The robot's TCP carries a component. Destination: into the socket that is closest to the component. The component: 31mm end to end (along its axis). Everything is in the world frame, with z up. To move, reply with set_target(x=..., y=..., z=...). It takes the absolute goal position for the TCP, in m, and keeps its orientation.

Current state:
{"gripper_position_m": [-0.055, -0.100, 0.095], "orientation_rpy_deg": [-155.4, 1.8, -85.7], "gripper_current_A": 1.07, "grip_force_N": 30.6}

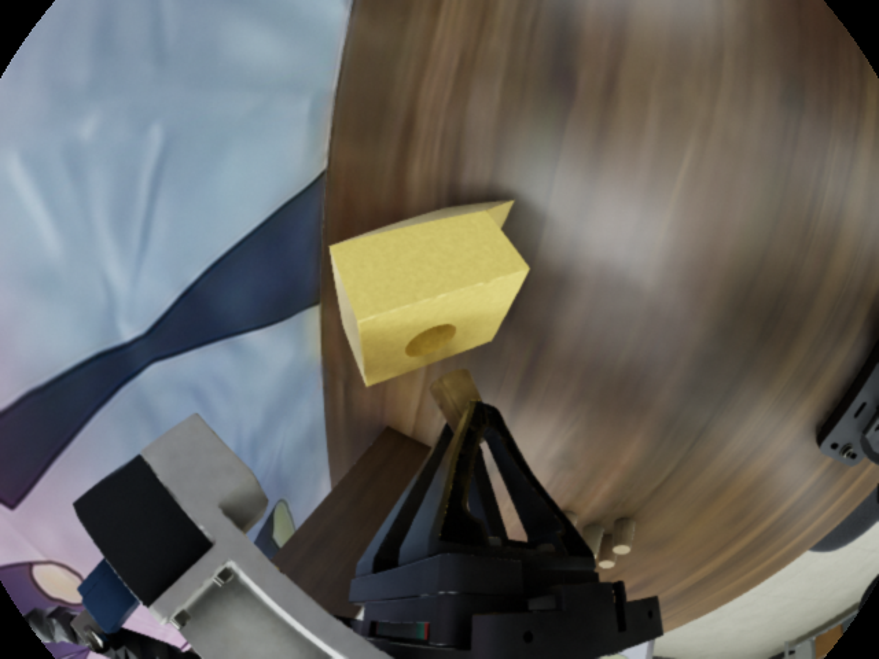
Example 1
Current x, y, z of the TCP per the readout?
[-0.055, -0.100, 0.095]
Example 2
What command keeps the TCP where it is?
set_target(x=-0.055, y=-0.100, z=0.095)
